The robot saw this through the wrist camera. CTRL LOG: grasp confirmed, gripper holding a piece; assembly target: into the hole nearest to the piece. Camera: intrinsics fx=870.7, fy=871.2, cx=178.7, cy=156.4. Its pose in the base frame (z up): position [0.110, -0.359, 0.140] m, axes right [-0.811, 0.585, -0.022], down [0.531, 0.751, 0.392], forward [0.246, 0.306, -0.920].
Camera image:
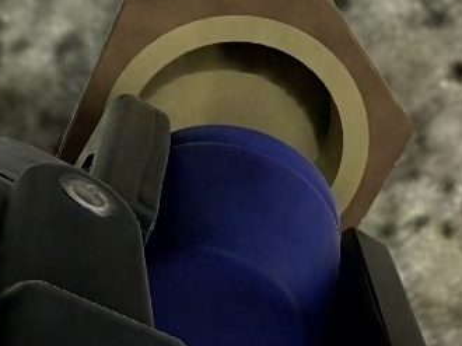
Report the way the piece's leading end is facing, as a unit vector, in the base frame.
[-0.30, -0.07, -0.95]

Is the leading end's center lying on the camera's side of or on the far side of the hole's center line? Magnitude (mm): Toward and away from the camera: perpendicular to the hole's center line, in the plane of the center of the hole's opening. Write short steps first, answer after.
Leading end at (230, 208), hole at (233, 147)
Gap along the axis ≈ 12.7 mm
Pushed straight in, it lands at (227, 171)
Its miss has a component of 23.3 px away from the camera
Scale that way ≈ 6.09 px/mm
Offset = 23.3 / 6.09 = 3.8 mm
Answer: far side, 3.8 mm

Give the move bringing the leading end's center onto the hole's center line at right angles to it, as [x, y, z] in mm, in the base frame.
[-3.0, -2.7, 0.0]

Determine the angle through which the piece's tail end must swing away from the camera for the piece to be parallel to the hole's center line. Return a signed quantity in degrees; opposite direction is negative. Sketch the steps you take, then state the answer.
Leading end at (230, 208)
20 mm back along its center line: (201, 313)
If it were straight, that would be at (235, 285)
The difference has a component of 30.6 px away from the camera
At about 7.21 px/mm, that's 30.6 / 7.21 = 4.2 mm
Its tail end leans asin(4.2 / 20) = 12° that way, so its leading end points towards the camera
Answer: -12

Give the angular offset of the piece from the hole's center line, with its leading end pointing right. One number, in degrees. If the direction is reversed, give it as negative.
+13

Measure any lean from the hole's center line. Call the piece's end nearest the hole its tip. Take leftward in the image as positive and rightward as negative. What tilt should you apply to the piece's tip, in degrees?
13°

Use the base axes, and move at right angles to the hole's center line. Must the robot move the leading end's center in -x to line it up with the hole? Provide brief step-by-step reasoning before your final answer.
Move right ≈ 1.2 mm, along [-0.86, 0.50, 0.00]
Move away from the camera ≈ -3.8 mm, along [0.50, 0.86, 0.00]
x: 1.2 × -0.86 + -3.8 × 0.5 = -2.9 mm
Answer: yes

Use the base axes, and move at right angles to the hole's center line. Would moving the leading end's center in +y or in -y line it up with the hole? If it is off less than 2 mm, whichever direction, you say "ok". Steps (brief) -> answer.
Move right ≈ 1.2 mm, along [-0.86, 0.50, 0.00]
Move away from the camera ≈ -3.8 mm, along [0.50, 0.86, 0.00]
y: 1.2 × 0.5 + -3.8 × 0.86 = -2.7 mm
Answer: -y

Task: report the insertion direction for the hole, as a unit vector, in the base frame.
[0.00, 0.00, -1.00]
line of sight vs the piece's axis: 41°
